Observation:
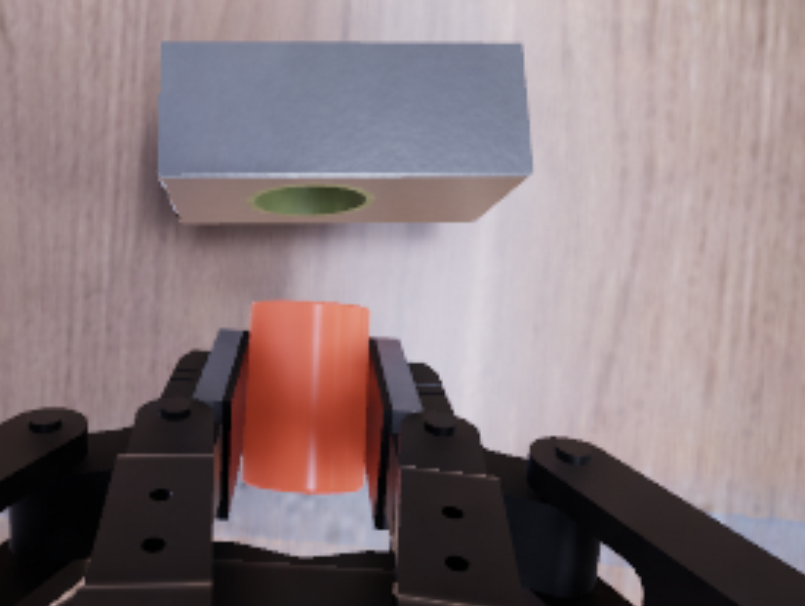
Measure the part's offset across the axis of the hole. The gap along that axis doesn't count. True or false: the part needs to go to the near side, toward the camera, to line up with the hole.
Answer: False

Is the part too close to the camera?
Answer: Yes.

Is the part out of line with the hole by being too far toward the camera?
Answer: Yes

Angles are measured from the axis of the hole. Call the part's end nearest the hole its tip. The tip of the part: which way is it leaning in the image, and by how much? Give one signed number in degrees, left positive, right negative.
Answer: -3.7°

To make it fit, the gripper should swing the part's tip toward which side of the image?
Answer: Left
